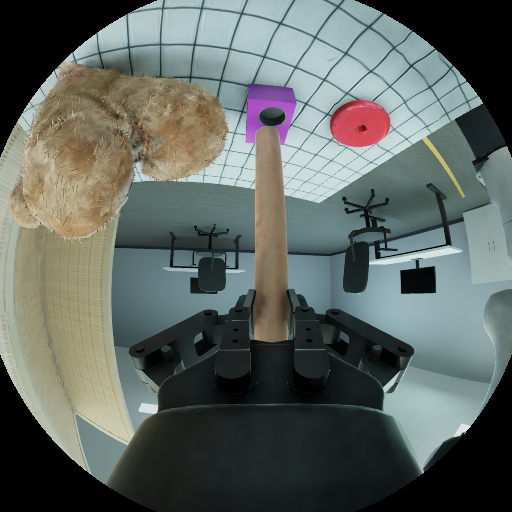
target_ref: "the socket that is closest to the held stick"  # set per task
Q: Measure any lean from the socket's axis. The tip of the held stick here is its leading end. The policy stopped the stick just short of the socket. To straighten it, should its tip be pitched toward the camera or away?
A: Its tip should be pitched toward the camera.
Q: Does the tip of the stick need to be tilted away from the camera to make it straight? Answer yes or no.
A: no
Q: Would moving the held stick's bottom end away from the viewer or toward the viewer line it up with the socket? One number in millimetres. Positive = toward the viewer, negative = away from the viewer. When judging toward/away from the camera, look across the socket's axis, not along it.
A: 7.3
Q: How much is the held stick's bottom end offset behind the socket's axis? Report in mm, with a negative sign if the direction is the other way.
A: 7.3
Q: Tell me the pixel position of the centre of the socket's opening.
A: x=272, y=117
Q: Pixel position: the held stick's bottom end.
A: x=267, y=134
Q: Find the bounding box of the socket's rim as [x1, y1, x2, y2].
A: [259, 107, 285, 125]
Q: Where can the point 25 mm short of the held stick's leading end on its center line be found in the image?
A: x=268, y=148
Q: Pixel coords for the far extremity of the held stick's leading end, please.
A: x=267, y=141
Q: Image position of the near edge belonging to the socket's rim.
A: x=271, y=107
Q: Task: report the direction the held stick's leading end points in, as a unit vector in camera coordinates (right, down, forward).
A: [0.00, -0.98, 0.19]
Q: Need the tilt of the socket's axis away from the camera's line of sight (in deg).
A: 40 degrees
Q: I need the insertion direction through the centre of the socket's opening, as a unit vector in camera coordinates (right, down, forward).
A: [0.00, -0.99, 0.14]
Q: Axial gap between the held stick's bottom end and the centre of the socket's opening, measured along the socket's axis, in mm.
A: 23.6 mm
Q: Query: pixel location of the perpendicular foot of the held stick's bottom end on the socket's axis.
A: x=273, y=129
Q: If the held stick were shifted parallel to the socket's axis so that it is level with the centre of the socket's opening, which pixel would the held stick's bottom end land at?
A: x=266, y=121
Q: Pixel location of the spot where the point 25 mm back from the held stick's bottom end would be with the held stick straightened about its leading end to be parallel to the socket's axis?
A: x=268, y=149
